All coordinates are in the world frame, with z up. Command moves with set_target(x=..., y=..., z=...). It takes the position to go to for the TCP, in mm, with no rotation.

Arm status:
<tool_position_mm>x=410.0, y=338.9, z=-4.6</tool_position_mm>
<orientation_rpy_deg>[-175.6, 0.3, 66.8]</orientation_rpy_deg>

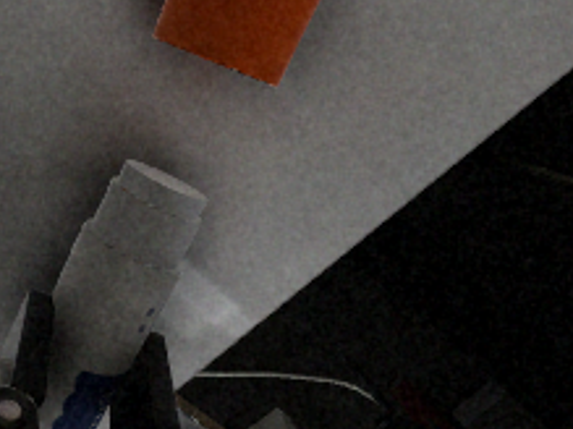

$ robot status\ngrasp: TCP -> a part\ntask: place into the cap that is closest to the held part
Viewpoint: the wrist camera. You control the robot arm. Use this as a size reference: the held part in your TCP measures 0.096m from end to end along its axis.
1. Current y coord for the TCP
338.9
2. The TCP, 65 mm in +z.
set_target(x=410.0, y=338.9, z=60.4)
